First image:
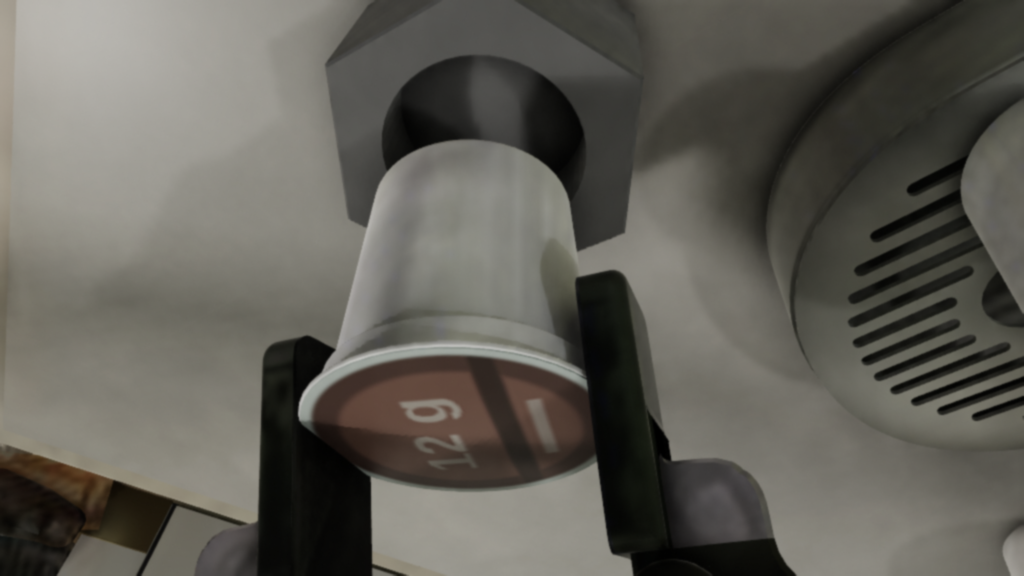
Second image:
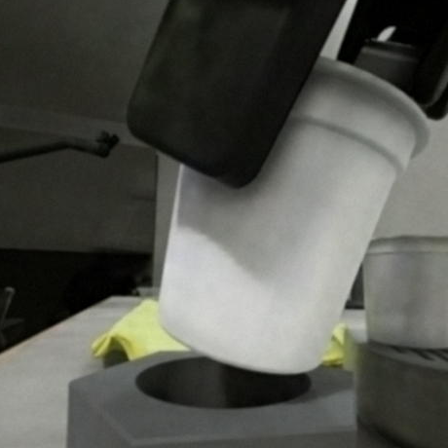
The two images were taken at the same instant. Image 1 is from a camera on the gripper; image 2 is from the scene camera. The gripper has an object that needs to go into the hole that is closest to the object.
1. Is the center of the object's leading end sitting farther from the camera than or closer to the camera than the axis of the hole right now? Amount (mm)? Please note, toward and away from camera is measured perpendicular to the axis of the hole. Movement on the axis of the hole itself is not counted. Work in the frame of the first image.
Farther, 5.8 mm

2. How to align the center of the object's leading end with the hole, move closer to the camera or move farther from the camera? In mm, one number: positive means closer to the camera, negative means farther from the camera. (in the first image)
5.8
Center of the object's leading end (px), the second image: [239, 334]
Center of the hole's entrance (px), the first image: [483, 155]
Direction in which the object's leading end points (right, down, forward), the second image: [-0.26, 0.96, 0.13]
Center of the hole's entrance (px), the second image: [224, 375]
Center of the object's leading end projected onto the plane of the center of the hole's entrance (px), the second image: [238, 382]
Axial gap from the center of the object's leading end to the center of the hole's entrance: 10.3 mm

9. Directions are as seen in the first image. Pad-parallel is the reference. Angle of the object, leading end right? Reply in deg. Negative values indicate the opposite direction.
1.1
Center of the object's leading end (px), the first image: [473, 208]
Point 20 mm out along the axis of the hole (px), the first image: [470, 210]
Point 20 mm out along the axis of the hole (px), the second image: [227, 289]
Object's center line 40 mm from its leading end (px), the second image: [290, 149]

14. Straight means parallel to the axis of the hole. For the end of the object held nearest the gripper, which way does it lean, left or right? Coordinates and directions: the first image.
right
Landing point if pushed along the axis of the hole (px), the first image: [479, 181]

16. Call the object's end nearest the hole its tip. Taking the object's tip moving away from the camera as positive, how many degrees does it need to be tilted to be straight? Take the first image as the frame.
14.1°
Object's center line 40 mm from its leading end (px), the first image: [463, 399]
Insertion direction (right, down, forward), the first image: [0.08, -0.61, 0.78]
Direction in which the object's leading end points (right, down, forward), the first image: [0.01, -0.80, 0.60]
